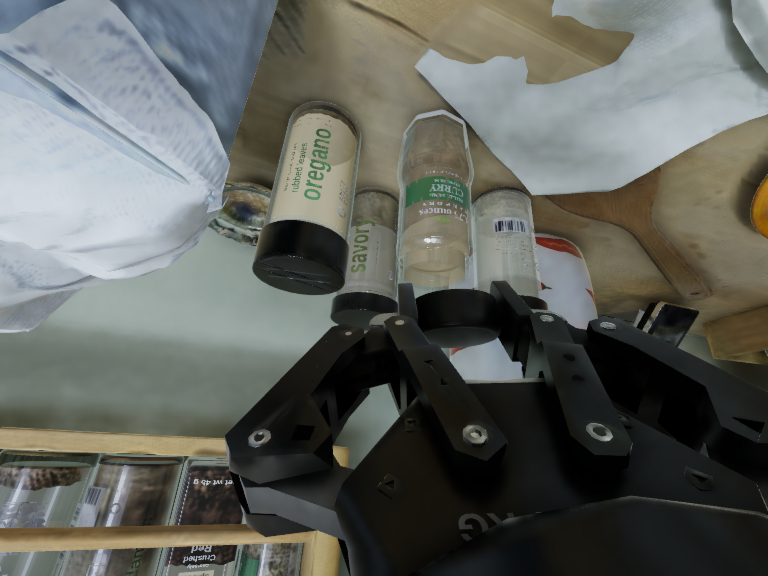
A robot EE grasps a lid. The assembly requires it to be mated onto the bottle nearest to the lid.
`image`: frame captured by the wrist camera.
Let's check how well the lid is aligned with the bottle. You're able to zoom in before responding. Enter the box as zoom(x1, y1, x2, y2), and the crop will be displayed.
zoom(310, 170, 530, 390)
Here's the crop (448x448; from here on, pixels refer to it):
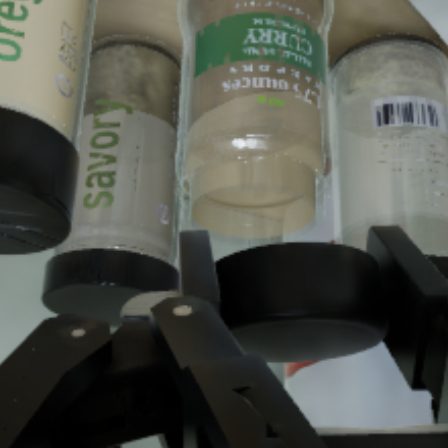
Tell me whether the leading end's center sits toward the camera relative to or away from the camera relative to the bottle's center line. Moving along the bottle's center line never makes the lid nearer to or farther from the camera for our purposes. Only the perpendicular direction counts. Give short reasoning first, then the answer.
Leading end at [289, 274], bottle at [252, 220]
Gap along the axis ≈ 18.5 mm
Pushed straight on, it lands at [288, 204]
Its miss has a component of 15.3 px toward the camera
Scale that way ≈ 1.73 px/mm
Offset = 15.3 / 1.73 = 8.8 mm
Answer: Toward
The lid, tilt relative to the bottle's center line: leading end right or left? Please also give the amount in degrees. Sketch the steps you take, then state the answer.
Leading end at [289, 274]
10 mm back along its center line: [292, 315]
If it were straight, that would be at [289, 314]
The difference has a component of 2.9 px right
At about 4.41 px/mm, that's 2.9 / 4.41 = 0.7 mm
Its tail end leans asin(0.7 / 10) = 4° that way, so its leading end points left
Answer: Left, 4 degrees
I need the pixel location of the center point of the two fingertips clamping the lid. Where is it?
[284, 263]
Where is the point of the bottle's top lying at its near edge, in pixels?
[250, 186]
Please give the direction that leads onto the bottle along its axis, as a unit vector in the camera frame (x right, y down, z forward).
[0.07, -0.91, 0.40]
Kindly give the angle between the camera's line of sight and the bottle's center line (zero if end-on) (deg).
65 degrees
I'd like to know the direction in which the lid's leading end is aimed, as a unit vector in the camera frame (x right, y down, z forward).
[0.00, -0.92, 0.40]
